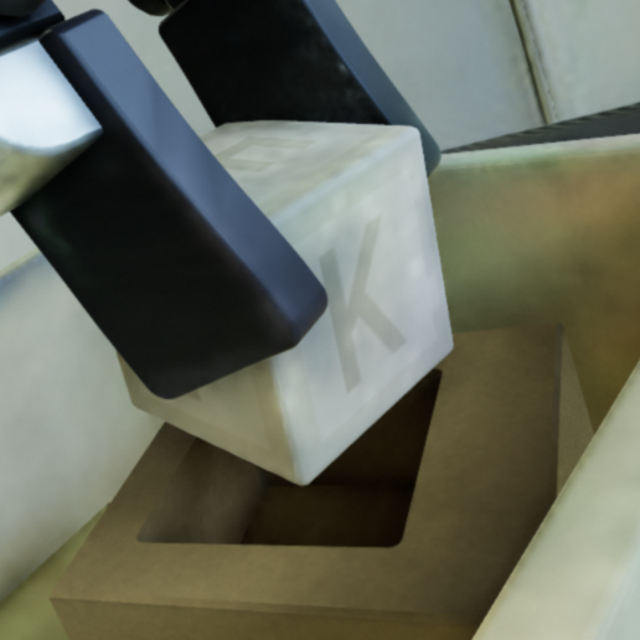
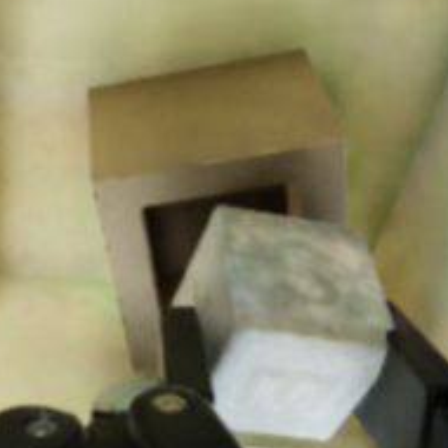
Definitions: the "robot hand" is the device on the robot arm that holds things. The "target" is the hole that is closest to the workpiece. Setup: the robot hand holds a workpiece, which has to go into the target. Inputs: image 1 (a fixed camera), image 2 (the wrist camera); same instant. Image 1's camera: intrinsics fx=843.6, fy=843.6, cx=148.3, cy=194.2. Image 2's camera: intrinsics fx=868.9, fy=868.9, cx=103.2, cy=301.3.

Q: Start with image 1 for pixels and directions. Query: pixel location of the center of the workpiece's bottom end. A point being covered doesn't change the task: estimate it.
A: (289, 380)
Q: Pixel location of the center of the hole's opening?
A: (295, 451)
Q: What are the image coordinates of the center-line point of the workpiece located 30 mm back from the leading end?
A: (238, 164)
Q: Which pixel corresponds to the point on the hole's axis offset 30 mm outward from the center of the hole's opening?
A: (211, 234)
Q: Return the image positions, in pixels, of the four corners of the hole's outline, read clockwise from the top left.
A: (226, 387), (443, 367), (400, 547), (132, 542)
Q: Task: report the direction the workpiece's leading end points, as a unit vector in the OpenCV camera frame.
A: [0.25, 0.91, 0.32]
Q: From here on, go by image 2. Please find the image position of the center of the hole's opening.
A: (226, 257)
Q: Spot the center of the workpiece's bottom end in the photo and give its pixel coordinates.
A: (261, 268)
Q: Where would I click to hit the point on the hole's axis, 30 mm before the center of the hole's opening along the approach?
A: (249, 358)
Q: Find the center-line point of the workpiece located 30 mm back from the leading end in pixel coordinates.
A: (287, 389)
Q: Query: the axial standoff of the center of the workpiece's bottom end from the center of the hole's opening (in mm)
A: 6.1 mm
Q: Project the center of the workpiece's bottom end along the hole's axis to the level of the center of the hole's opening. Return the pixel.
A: (256, 250)
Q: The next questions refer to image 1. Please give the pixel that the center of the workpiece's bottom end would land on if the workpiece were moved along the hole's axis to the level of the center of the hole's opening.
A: (304, 420)
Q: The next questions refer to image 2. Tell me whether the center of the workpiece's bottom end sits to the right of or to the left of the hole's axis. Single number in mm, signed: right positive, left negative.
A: 6.3
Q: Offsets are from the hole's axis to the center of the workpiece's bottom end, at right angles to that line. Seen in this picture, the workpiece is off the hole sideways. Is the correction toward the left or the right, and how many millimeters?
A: Toward the left, 6.3 mm
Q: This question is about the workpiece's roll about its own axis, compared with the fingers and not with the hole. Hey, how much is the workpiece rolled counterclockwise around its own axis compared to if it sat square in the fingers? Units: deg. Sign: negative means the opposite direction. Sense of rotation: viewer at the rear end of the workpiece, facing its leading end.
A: -13.8
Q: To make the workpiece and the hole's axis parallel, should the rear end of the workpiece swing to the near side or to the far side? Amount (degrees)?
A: near side, 7.8°
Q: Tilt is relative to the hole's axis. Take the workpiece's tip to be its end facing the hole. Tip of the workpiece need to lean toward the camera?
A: No
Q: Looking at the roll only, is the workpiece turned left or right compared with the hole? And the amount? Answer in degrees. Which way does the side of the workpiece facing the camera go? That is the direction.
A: right, 24.0°
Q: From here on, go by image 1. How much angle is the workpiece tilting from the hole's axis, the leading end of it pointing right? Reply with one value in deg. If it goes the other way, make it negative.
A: -6.4
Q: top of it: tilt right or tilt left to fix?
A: left
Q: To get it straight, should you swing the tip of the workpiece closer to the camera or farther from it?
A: closer
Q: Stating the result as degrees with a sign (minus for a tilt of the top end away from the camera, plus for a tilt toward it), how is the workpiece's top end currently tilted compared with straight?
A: +4.9°
